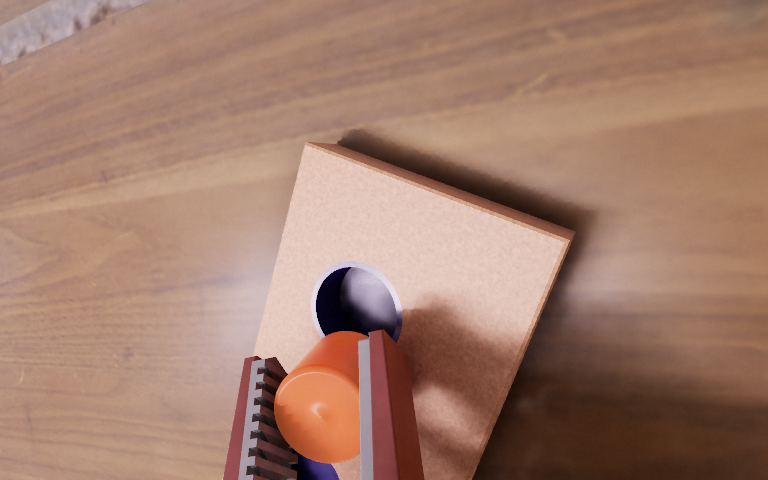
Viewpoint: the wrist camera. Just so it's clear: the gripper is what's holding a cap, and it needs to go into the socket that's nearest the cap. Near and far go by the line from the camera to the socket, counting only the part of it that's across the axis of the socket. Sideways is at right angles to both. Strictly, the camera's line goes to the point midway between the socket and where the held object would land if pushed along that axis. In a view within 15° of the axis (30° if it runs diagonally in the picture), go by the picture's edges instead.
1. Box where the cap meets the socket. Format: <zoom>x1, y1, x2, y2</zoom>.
<zoom>170, 140, 510, 480</zoom>
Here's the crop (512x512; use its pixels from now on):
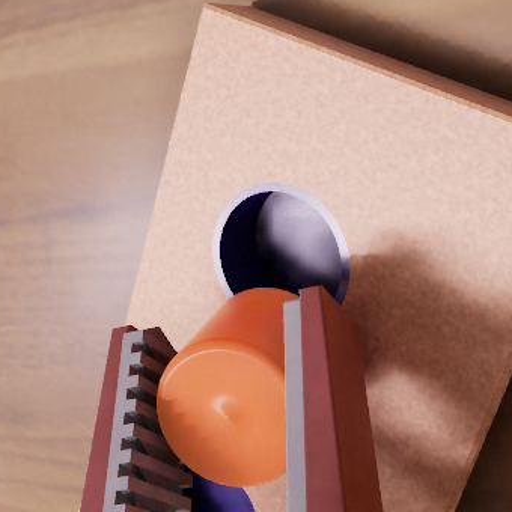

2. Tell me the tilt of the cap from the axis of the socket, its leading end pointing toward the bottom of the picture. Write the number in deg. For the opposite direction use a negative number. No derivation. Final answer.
-9

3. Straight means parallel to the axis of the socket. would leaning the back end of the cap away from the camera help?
yes

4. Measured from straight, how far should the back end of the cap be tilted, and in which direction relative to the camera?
9°, away from the camera
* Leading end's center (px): (271, 353)
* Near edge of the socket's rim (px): (328, 224)
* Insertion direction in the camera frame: [0.43, -0.13, 0.89]
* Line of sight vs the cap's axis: 30°
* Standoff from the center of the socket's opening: 5.1 mm
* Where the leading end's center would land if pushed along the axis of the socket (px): (283, 343)
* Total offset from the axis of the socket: 17.6 mm
